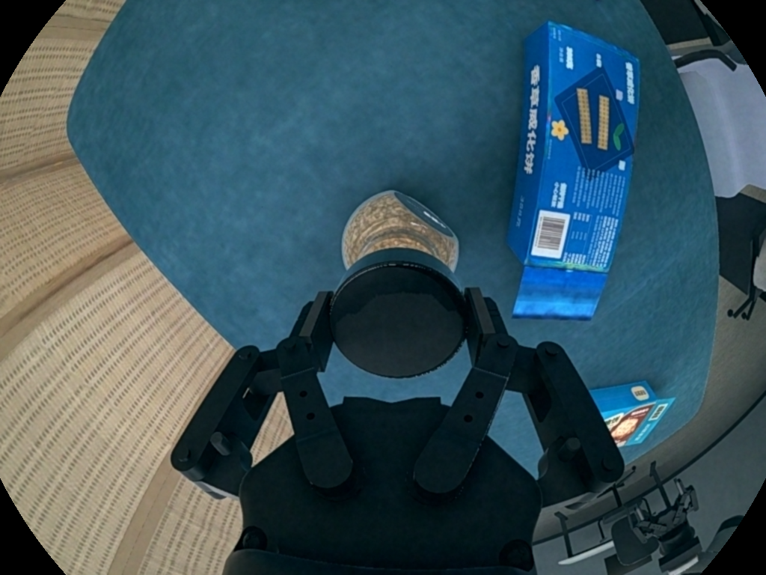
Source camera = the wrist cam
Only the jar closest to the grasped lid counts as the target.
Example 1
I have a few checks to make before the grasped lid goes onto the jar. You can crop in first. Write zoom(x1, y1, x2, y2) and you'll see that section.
zoom(310, 130, 550, 370)
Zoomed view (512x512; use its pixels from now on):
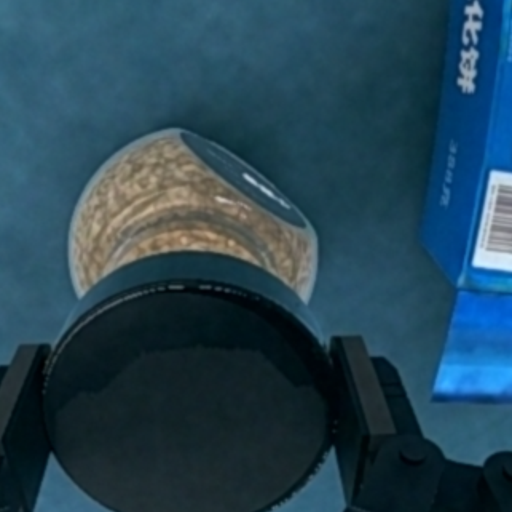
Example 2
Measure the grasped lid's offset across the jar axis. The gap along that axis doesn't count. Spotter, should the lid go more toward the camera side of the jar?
No
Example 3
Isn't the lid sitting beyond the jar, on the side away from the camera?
No
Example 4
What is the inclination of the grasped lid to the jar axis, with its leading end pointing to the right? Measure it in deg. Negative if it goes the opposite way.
0
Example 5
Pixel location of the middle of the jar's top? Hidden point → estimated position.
(189, 312)
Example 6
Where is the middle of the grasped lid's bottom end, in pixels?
(191, 379)
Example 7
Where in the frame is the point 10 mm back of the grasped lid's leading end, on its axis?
(190, 402)
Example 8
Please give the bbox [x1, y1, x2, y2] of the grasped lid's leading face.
[56, 248, 327, 484]
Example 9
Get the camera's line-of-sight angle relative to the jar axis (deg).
26
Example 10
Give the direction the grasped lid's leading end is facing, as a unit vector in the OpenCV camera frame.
[0.08, -0.45, 0.89]
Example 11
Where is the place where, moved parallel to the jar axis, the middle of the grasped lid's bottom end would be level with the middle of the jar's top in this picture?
(195, 292)
